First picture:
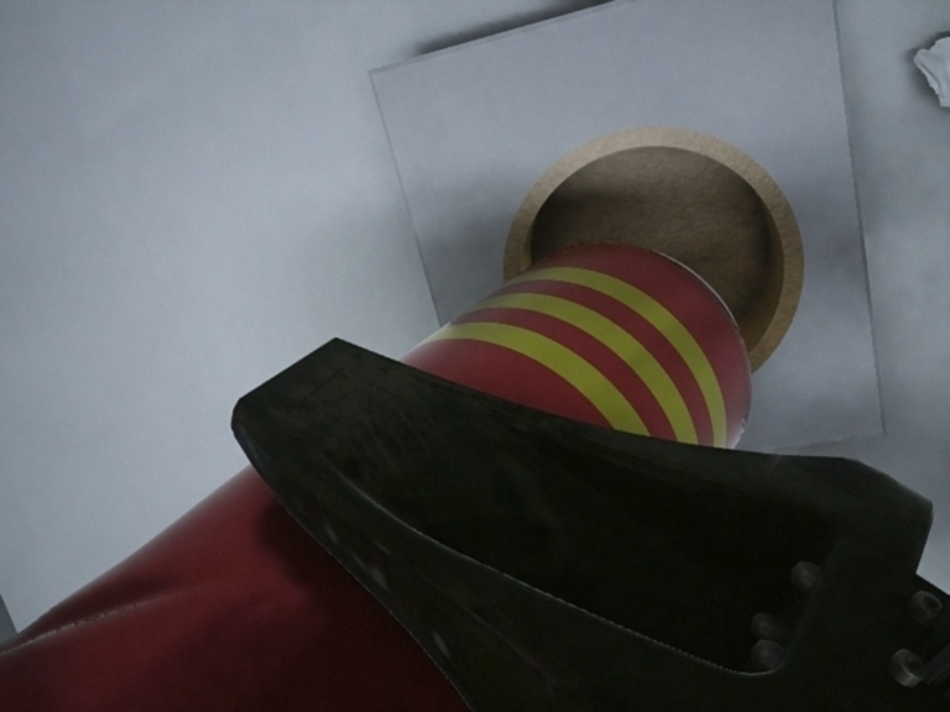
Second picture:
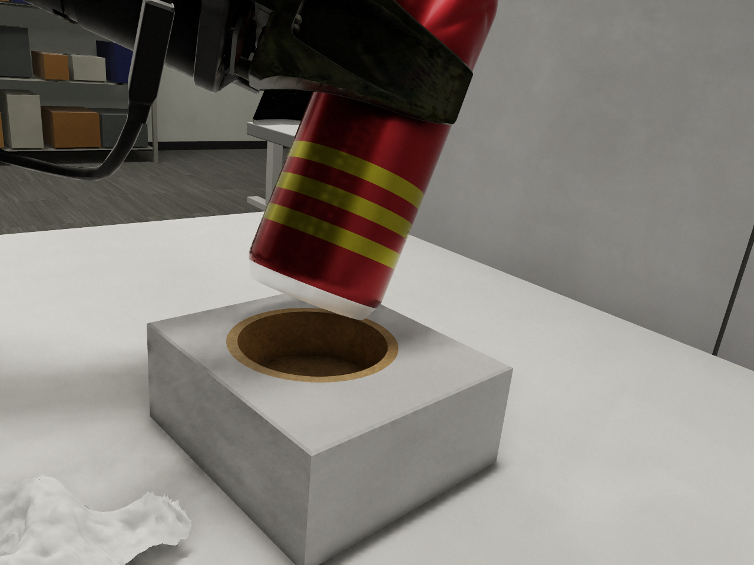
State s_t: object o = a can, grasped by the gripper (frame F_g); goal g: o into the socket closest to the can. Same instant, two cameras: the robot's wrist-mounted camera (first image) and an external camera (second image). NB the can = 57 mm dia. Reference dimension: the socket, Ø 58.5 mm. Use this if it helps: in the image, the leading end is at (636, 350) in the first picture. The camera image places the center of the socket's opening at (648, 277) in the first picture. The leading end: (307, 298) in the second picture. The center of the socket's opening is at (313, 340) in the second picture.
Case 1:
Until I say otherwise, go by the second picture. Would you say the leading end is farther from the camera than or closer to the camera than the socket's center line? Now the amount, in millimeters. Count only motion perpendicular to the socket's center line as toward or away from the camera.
farther, 12.9 mm

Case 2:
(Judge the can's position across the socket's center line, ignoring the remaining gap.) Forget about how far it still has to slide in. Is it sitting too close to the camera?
No

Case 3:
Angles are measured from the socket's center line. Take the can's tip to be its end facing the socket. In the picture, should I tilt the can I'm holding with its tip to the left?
No

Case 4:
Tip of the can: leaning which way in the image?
Left

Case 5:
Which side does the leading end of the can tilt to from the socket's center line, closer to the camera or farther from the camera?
closer
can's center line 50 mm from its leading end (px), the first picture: (518, 470)
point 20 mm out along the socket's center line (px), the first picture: (650, 303)
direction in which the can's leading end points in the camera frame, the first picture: [0.55, -0.43, 0.71]
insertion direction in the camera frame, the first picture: [0.17, -0.35, 0.92]
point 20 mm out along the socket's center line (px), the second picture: (316, 293)
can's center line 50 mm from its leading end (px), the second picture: (352, 184)
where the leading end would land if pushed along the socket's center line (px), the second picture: (305, 326)
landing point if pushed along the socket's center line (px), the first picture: (636, 332)
